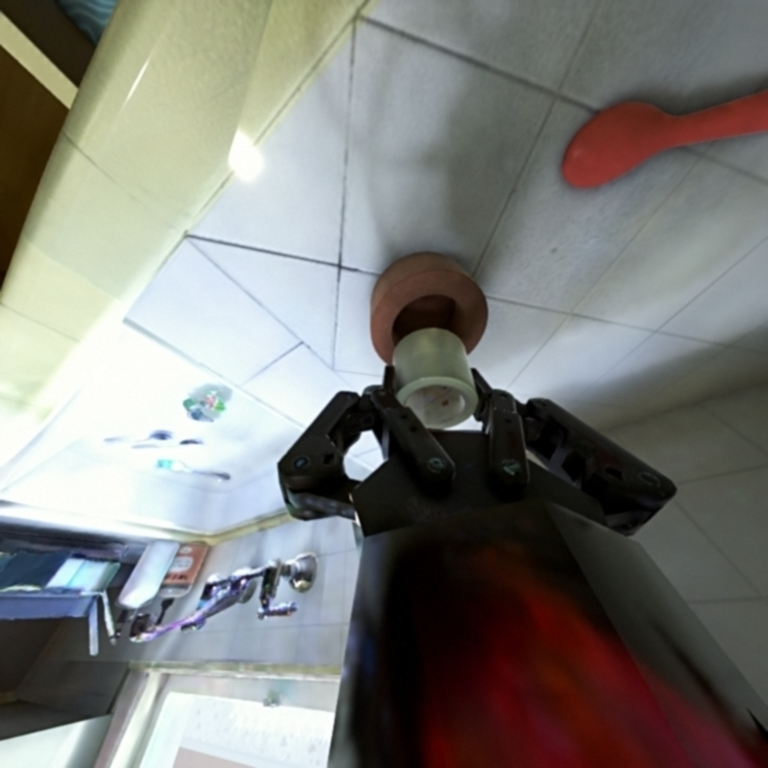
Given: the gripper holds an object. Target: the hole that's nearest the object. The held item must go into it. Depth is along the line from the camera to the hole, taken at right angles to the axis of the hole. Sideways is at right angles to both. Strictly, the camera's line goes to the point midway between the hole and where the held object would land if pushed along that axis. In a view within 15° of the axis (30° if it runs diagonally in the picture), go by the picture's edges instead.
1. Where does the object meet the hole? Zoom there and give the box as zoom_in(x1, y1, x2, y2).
zoom_in(330, 230, 540, 440)
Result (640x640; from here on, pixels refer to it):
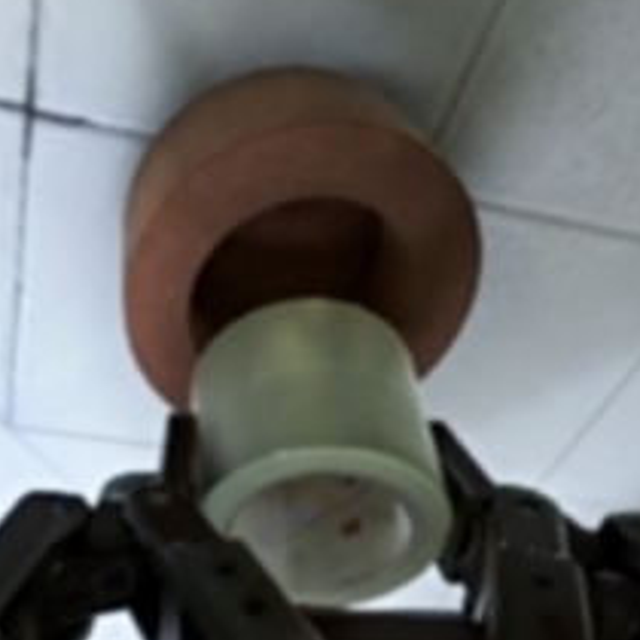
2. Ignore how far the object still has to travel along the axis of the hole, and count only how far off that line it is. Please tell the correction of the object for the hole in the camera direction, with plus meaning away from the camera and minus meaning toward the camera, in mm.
-17 mm
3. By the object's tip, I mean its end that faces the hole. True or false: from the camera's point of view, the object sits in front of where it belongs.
False
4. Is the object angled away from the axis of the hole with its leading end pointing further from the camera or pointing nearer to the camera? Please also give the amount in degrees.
0 degrees
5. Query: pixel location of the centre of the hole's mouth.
(300, 310)
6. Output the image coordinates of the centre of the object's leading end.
(299, 392)
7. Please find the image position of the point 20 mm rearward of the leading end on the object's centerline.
(305, 446)
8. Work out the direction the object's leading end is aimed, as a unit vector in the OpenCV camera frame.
[0.05, -0.73, 0.68]
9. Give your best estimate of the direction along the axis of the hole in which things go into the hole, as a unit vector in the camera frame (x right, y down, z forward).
[-0.05, -0.70, 0.72]
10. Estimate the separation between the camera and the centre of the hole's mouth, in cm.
18.1 cm
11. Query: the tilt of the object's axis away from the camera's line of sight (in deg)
41
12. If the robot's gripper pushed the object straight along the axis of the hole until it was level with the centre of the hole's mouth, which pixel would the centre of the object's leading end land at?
(292, 369)
